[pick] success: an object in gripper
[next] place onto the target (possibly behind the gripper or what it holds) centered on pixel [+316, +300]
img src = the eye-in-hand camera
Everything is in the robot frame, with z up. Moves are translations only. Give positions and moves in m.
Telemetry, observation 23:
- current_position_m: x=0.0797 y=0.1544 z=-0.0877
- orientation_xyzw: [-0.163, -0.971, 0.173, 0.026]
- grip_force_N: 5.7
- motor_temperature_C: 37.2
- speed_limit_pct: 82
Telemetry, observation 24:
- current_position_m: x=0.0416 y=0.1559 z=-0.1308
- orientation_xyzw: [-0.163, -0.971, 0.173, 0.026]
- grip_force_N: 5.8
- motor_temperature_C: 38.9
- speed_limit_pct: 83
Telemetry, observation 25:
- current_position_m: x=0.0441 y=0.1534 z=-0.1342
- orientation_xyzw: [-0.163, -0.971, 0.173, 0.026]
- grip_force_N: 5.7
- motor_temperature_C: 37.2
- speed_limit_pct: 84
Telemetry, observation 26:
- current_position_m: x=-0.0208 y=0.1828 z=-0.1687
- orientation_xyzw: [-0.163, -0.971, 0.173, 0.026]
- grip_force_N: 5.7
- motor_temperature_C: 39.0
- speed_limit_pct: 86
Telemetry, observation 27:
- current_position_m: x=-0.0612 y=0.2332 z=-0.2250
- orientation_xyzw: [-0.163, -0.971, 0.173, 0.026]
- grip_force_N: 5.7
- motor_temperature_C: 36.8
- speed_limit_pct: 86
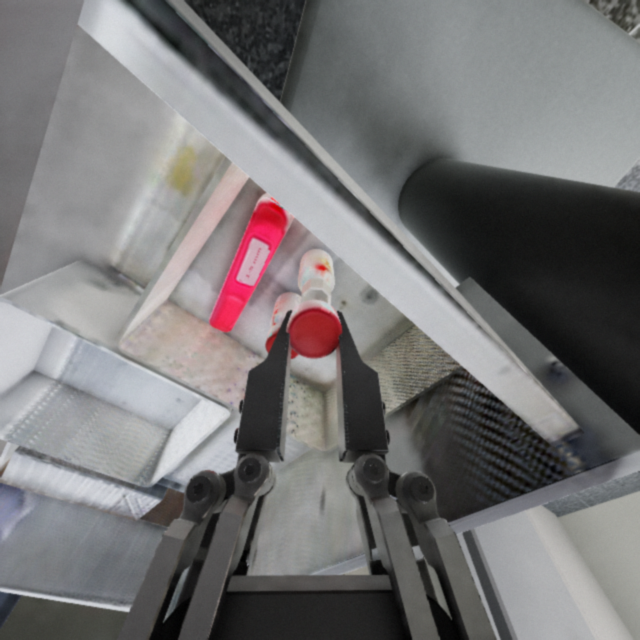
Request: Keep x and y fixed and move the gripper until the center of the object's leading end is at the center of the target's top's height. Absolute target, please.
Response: x=-0.0612 y=0.2332 z=-0.2592
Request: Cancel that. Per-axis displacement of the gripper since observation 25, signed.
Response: x=-0.1053 y=0.0798 z=-0.0908
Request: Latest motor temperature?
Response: 36.8 C
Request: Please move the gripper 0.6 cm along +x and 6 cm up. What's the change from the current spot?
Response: x=0.0060 y=0.0000 z=0.0600
